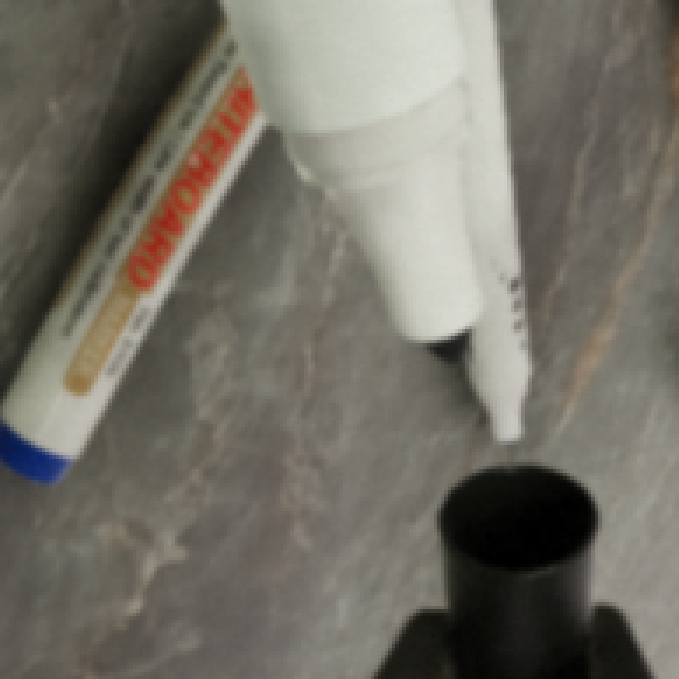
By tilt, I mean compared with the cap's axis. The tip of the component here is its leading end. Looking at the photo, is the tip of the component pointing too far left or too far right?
It's pointing too far right.

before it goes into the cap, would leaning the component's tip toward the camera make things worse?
no

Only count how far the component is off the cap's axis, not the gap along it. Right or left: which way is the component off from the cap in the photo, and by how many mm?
Left, 4.6 mm

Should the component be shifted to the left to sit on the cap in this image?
No

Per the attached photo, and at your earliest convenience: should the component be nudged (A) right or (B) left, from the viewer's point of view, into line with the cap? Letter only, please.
A
